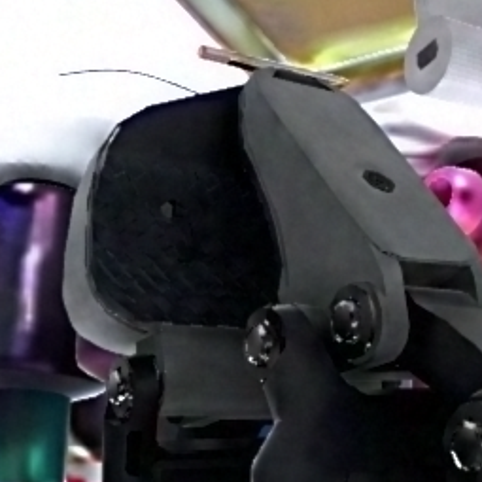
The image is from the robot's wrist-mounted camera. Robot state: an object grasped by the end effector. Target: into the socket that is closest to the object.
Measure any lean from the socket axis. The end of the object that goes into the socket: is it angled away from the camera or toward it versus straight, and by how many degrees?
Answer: Away from the camera, 7°

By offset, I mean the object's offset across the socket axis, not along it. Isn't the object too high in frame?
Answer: No

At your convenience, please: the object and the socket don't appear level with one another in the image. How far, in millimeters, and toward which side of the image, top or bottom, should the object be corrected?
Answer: Toward the top, 9.2 mm

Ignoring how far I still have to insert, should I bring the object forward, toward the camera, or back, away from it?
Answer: I should bring it back.
